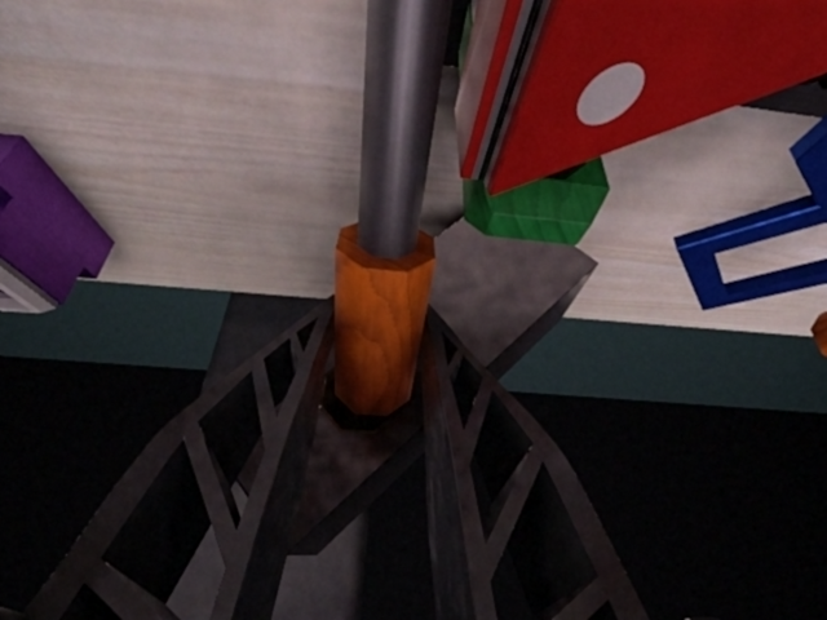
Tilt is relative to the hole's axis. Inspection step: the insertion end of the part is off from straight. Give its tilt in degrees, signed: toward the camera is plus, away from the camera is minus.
18°
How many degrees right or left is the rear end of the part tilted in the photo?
10° right.
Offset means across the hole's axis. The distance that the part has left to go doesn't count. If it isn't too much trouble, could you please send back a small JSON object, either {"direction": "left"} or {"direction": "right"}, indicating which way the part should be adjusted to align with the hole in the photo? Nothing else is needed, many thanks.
{"direction": "left"}
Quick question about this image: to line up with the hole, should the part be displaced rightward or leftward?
It should be displaced leftward.
